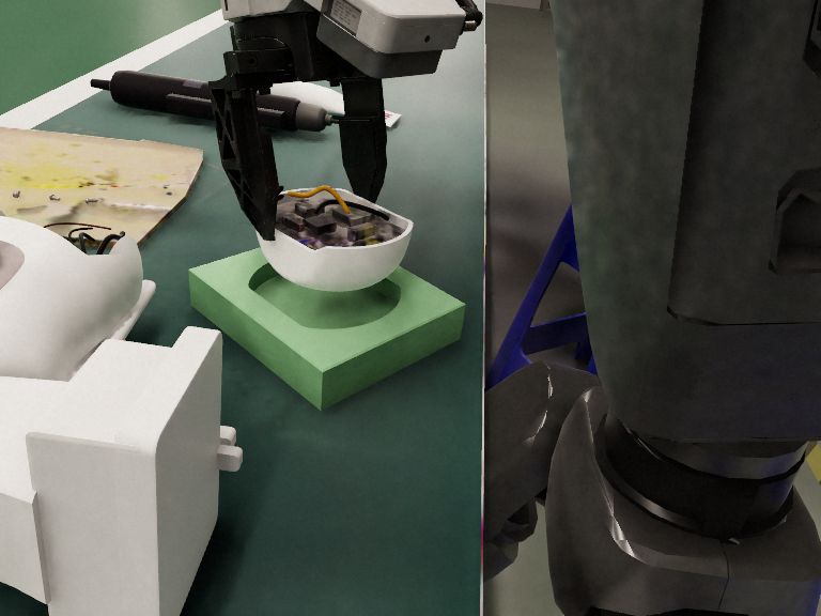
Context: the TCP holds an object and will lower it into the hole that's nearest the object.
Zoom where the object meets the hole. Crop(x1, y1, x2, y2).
crop(150, 120, 430, 400)
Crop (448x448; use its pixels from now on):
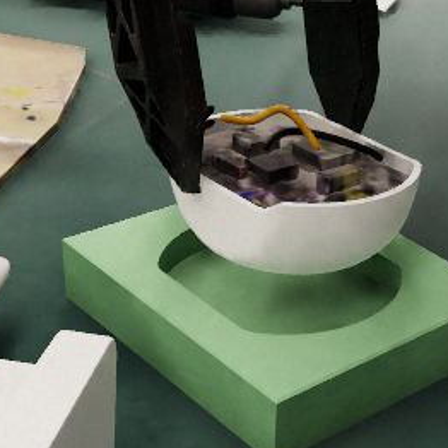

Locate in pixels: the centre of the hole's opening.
[281, 267]

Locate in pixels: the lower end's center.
[290, 232]

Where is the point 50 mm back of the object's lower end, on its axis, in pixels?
[298, 89]

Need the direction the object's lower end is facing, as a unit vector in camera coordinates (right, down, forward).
[-0.10, 0.87, 0.48]

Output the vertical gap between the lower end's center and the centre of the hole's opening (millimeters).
11.2 mm

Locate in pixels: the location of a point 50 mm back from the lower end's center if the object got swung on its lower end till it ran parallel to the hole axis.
[297, 92]

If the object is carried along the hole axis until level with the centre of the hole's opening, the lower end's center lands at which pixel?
[289, 261]

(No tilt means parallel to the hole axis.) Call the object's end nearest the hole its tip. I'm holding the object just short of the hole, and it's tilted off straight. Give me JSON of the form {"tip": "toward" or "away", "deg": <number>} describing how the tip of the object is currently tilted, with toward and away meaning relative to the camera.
{"tip": "toward", "deg": 3}

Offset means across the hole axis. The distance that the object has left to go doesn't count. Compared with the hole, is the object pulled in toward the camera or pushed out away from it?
Pushed out
